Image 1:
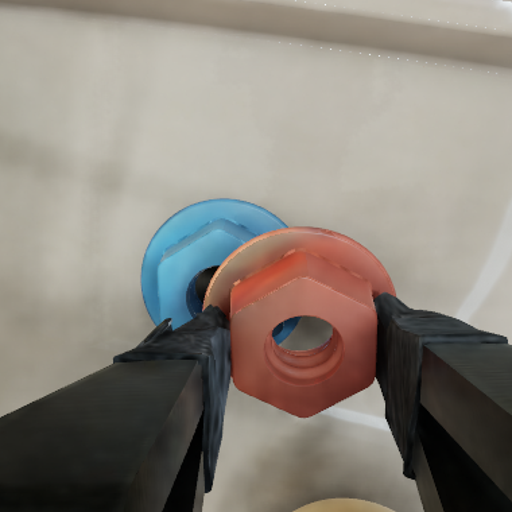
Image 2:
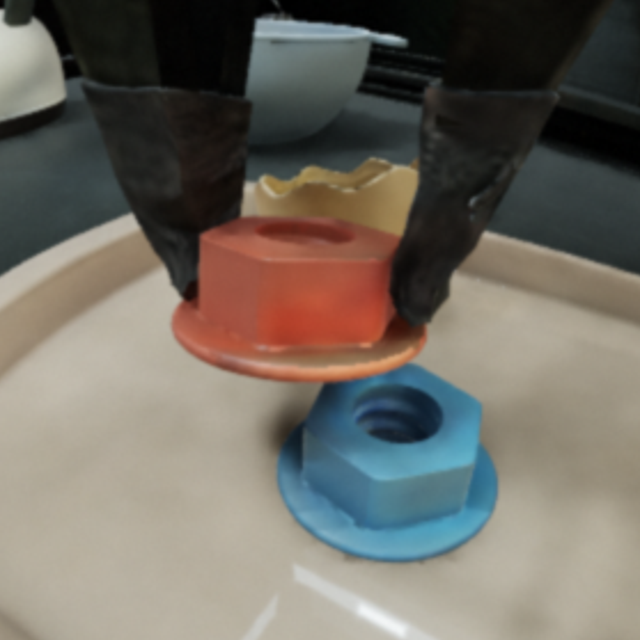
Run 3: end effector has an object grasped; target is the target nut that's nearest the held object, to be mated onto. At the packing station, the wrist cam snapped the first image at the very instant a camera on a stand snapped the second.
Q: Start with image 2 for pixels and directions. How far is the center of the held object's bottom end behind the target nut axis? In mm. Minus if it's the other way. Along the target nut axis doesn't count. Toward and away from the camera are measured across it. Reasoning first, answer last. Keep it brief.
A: Image 2: leading end at (299, 328), target nut at (397, 411)
Image 1: leading end at (299, 314), target nut at (220, 298)
Let g be the gap along the axis, d the offset away from image 2's camera, and s the offset to the right in image 2
s ≈ -14.6 mm
In image 2 it looks 9.0 mm out along the axis: 0.78 g + 0.63 d + 0.07 s = 9.0
In image 1 it looks -1.0 mm out along the axis: 0.29 g + 0.84 d + 0.46 s = -1.0
Solving: g = 10.2 mm, d = 3.3 mm
Answer: +3.3
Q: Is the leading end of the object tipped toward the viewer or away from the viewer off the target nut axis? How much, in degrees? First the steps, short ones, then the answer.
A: If it were straight, the object would be seen about 58° from end-on
It's seen about 68° from end-on
Its rear end leans 68 - 58 = 10° away from the viewer, so its leading end points toward the viewer
Answer: 10 degrees toward
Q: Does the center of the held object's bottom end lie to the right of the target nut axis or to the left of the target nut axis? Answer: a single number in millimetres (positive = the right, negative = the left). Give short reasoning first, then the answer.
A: Leading end at (299, 328), target nut at (397, 411)
Gap along the axis ≈ 10.3 mm
Pushed straight on, it lands at (297, 388)
Its miss has a component of 102.3 px to the left
Scale that way ≈ 7.0 px/mm
Offset = 102.3 / 7.0 = 14.6 mm
Answer: -14.6
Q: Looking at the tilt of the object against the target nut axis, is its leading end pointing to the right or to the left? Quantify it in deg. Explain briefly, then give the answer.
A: Leading end at (299, 328)
10 mm back along its center line: (303, 256)
If it were straight, that would be at (302, 261)
The difference has a component of 0.1 px to the left
At about 7.76 px/mm, that's 0.1 / 7.76 = 0.0 mm
Its rear end leans asin(0.0 / 10) = 0° that way
Answer: 0 degrees
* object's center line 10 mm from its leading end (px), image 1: (302, 342)
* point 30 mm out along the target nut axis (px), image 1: (205, 352)
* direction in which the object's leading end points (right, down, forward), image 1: [0.00, -0.43, 0.90]
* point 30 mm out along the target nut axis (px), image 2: (429, 210)
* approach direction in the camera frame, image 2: [-0.14, 0.81, 0.56]
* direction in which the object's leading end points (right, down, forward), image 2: [-0.13, 0.90, 0.41]
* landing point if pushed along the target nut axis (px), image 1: (299, 298)
